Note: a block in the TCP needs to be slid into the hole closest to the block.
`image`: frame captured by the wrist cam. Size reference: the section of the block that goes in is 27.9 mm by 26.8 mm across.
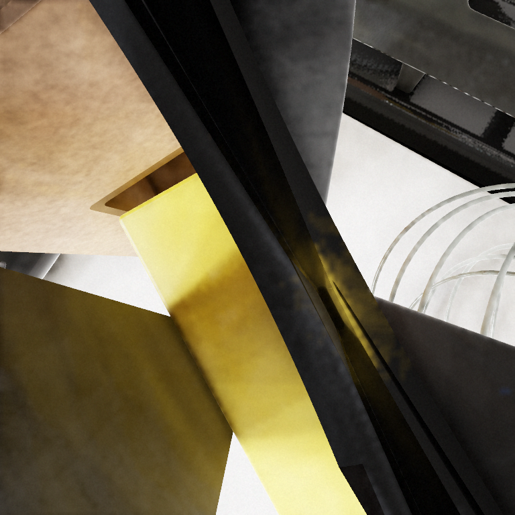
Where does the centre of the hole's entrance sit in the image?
(193, 182)
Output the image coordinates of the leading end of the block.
(194, 187)
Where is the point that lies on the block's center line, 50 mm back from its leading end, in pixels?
(290, 374)
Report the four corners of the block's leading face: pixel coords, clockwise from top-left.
(114, 217), (235, 148), (255, 165), (167, 213)
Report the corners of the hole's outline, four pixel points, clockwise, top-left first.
(101, 205), (229, 121), (262, 166), (170, 222)
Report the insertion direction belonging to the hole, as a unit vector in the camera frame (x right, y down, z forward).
[-0.46, -0.88, 0.12]
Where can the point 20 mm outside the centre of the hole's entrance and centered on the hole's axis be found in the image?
(230, 254)
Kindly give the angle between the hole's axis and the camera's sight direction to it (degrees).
67 degrees
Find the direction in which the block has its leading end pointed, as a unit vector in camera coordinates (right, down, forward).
[-0.45, -0.89, -0.08]
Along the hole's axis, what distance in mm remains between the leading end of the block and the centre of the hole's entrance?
3 mm
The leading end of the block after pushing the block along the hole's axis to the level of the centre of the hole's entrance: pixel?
(188, 176)
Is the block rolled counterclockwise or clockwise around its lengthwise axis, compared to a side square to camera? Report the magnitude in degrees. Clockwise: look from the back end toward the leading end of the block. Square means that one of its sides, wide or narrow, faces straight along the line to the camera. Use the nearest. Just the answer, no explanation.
counterclockwise, 15 degrees
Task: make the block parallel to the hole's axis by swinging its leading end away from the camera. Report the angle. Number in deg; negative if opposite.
11
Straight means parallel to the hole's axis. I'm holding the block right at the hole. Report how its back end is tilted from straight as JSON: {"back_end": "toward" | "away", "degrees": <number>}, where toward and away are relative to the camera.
{"back_end": "away", "degrees": 11}
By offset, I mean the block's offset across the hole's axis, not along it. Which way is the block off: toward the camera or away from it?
Toward the camera, 5 mm.
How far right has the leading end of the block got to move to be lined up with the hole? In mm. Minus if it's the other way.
0
